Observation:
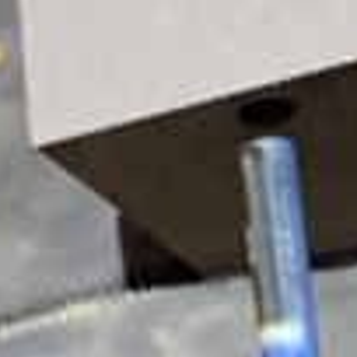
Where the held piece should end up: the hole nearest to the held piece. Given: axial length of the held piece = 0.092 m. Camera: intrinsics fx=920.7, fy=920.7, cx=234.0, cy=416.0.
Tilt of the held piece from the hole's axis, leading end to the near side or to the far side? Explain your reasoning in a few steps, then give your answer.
If it were straight, the held piece would be seen about 65° from end-on
It's seen about 74° from end-on
Its rear end leans 74 - 65 = 9° to the far side, so its leading end points to the near side
Answer: near side
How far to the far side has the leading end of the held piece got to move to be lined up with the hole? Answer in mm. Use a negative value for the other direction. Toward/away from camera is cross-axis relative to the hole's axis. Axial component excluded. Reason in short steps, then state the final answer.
Leading end at (265, 147), hole at (267, 112)
Gap along the axis ≈ 7.0 mm
Pushed straight in, it lands at (259, 102)
Its miss has a component of 11.4 px to the near side
Scale that way ≈ 3.23 px/mm
Offset = 11.4 / 3.23 = 3.5 mm
Answer: 3.5
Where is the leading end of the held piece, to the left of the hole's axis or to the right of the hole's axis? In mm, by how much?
left, 0.9 mm
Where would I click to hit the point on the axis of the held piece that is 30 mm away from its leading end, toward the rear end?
(290, 351)
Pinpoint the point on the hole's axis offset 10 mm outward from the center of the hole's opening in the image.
(274, 175)
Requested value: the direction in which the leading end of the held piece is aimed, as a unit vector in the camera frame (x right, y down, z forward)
[-0.12, -0.99, 0.00]
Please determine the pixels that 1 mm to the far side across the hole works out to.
3.1
